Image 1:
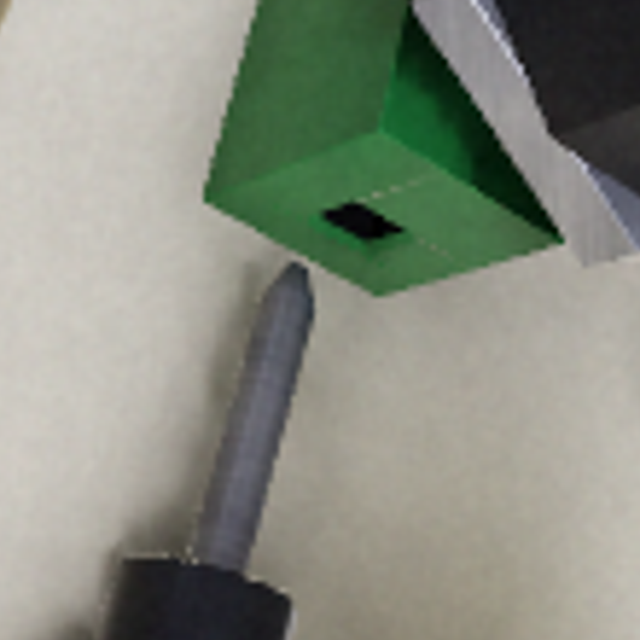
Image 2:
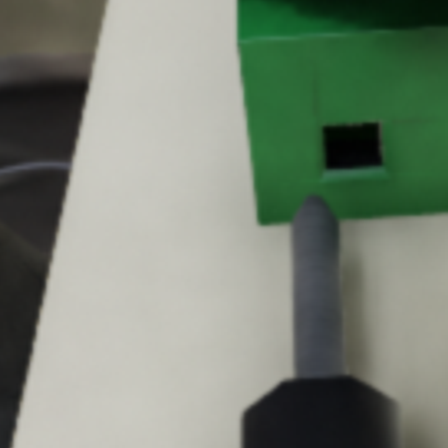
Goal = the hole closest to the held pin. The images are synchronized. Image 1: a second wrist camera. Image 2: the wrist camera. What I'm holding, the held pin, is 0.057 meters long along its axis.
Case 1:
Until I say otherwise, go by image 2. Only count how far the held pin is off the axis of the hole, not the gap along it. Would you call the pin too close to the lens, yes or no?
No

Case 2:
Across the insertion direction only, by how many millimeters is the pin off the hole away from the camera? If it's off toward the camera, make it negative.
+1.5 mm

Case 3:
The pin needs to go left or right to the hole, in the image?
Right
